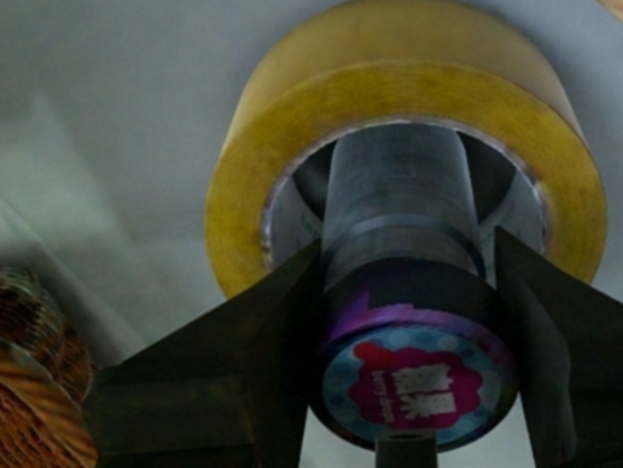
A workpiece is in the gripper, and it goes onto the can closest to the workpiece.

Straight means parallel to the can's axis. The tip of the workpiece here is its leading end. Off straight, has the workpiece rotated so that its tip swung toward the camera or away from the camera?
Toward the camera
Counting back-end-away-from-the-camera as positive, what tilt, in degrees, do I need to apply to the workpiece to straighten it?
-2.2 degrees
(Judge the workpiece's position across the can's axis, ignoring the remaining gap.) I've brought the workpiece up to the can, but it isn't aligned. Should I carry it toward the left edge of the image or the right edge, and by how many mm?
The left edge, 1.9 mm
